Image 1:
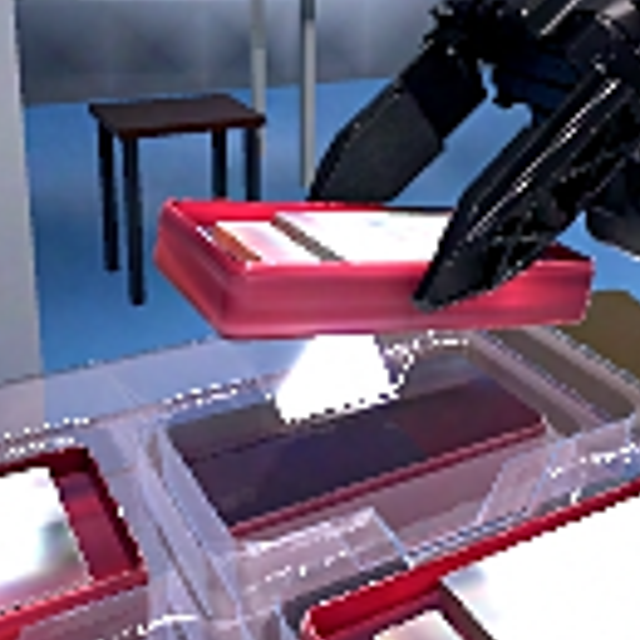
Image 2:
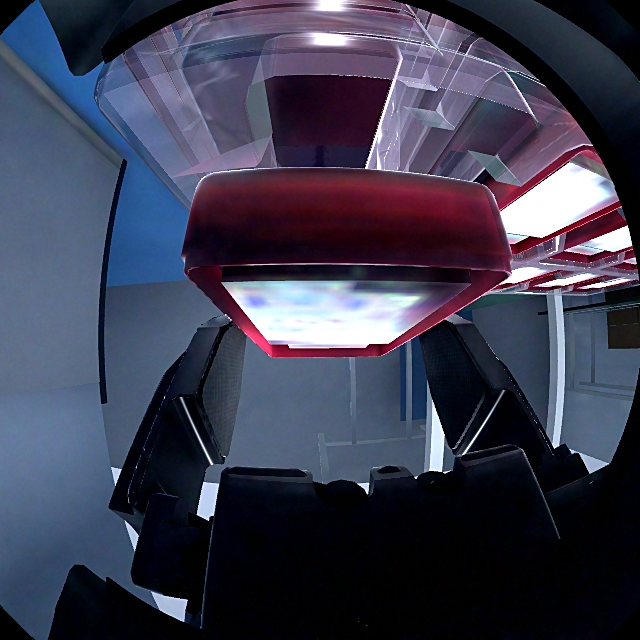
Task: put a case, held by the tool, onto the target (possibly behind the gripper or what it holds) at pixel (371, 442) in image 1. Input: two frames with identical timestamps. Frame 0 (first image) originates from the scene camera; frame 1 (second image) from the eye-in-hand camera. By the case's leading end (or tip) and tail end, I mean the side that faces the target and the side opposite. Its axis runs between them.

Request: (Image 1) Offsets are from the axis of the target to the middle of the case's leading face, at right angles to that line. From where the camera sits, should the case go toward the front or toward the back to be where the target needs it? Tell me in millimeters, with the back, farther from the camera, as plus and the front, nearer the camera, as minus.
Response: +1.9 mm

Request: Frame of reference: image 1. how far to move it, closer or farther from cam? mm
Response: farther, 1.9 mm

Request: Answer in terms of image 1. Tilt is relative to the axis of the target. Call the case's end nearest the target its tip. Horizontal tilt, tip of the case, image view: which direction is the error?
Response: Left

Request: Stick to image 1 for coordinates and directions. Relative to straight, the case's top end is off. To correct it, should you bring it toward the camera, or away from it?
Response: toward
